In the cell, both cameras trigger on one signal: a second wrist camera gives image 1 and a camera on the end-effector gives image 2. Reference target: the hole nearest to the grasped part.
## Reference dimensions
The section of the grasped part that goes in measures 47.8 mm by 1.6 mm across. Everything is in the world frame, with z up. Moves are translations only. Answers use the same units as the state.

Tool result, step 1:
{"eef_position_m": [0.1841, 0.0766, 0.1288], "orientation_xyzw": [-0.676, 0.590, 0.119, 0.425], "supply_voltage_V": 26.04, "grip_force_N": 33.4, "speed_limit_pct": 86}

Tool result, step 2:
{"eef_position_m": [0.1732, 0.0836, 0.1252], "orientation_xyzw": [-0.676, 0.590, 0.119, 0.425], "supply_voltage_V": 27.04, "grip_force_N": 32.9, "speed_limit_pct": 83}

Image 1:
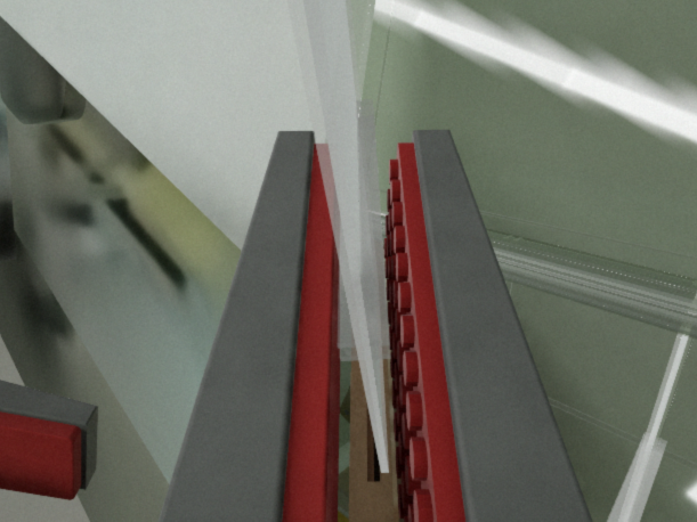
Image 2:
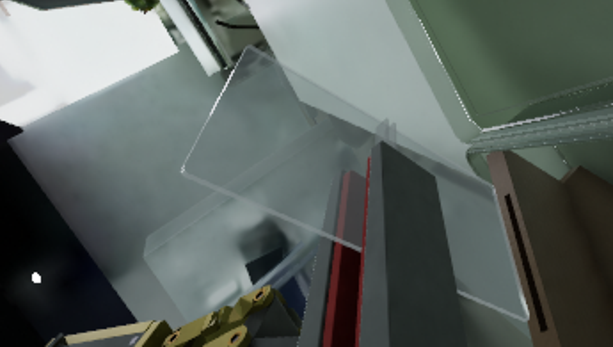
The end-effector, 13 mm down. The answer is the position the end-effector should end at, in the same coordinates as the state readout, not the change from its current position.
[0.1732, 0.0836, 0.1122]
